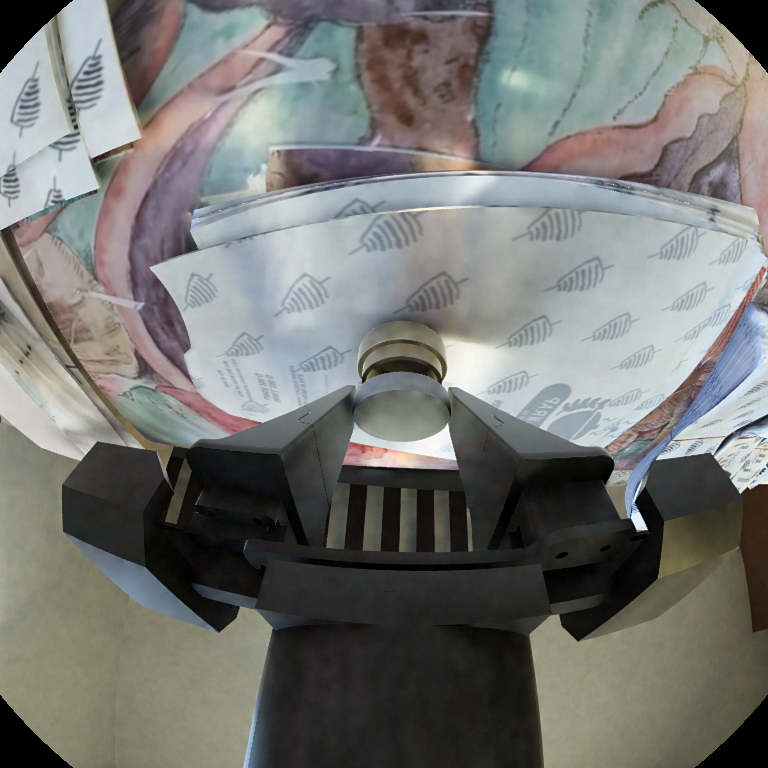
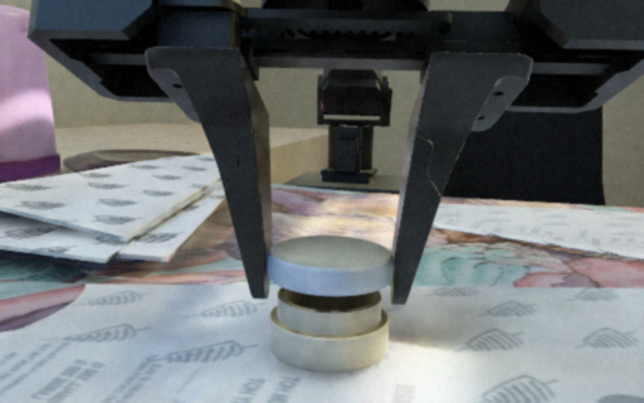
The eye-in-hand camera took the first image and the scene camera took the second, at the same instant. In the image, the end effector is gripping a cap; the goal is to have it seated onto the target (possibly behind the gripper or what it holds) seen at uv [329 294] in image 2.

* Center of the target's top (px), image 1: (401, 384)
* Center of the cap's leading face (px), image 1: (401, 402)
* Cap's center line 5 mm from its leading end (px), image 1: (401, 412)
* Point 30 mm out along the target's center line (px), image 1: (400, 448)
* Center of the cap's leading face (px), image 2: (329, 275)
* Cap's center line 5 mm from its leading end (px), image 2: (330, 260)
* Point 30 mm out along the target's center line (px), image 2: (332, 202)
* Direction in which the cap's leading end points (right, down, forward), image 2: [-0.03, 0.98, 0.18]
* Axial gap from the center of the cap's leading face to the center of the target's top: 7.1 mm
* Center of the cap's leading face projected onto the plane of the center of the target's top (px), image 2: (329, 297)
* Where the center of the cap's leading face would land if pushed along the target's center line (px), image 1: (402, 388)
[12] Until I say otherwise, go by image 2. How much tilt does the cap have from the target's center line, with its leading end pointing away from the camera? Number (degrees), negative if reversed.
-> +1
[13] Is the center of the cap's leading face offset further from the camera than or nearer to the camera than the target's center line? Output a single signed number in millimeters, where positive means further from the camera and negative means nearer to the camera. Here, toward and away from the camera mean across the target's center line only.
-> -2.9
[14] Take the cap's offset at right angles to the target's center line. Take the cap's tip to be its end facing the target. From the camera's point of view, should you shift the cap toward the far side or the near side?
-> The far side
